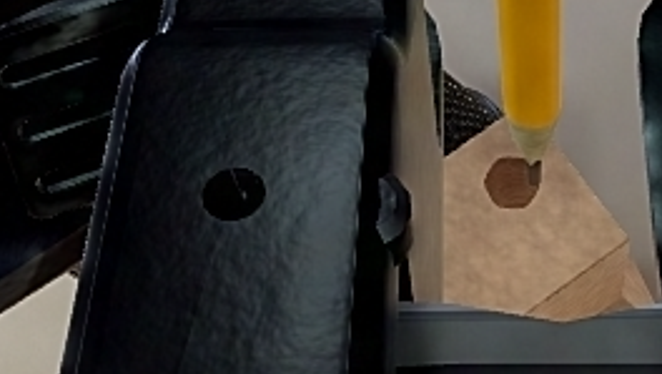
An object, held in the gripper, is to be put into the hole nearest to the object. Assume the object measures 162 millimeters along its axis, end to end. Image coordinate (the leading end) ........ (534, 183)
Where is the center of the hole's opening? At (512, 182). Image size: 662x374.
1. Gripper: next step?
Tilt the object's back end 9° down in the image, pivoting on its leading end. Move the object 3.3 mm left and 1.7 mm up in the image. Then push it straight in.
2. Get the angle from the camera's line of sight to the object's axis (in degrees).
23°
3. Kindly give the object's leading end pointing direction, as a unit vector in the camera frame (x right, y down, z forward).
[0.10, 0.54, 0.83]
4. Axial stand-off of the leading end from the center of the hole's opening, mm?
Can't tell exactly when looking along the axis: about 0 to 21 mm. A look from the side would help.
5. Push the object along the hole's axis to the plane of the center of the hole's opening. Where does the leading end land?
(535, 193)
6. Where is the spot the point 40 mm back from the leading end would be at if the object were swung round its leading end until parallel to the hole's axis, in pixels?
(527, 100)
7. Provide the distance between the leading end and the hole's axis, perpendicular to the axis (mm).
3.7 mm
